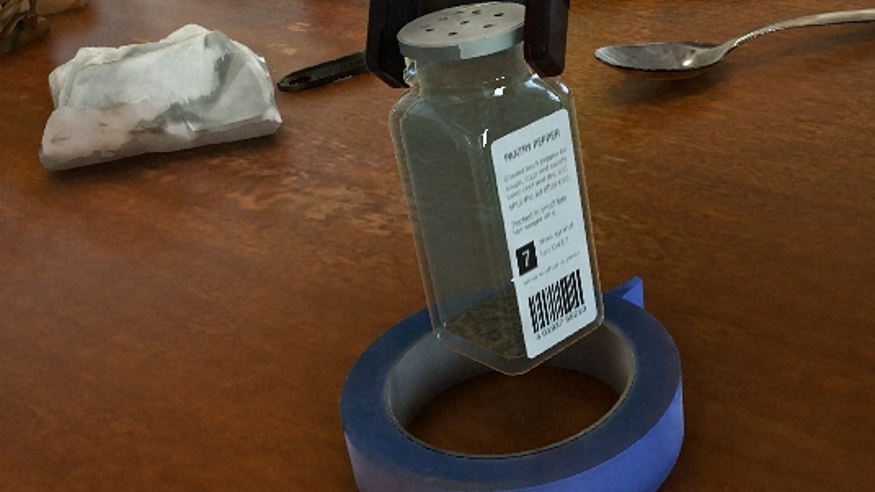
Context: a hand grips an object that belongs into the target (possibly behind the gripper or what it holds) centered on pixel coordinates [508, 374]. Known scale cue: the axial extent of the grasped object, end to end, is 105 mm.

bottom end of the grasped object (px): (520, 333)
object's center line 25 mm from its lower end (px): (507, 265)
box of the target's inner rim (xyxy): [387, 306, 629, 454]
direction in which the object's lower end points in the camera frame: [0.16, 0.88, 0.44]
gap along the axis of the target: 3.5 mm
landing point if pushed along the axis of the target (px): (521, 341)

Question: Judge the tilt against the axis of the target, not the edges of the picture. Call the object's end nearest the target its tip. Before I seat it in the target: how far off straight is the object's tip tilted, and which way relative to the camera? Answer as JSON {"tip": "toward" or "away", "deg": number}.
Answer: {"tip": "toward", "deg": 5}

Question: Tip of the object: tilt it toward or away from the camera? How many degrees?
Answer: Away, 5°

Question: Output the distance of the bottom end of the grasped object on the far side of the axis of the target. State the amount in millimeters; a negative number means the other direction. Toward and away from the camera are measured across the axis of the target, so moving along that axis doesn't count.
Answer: +16.5

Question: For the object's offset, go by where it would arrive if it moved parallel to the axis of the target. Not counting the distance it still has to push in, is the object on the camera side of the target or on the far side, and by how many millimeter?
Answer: On the far side, 16.5 mm.

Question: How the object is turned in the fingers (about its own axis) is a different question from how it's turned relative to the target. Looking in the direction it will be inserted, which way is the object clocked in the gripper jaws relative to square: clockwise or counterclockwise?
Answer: Clockwise

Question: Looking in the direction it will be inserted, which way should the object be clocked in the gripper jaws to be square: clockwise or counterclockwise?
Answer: Counterclockwise

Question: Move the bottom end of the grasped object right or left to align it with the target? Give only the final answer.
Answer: left
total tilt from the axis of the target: 5°
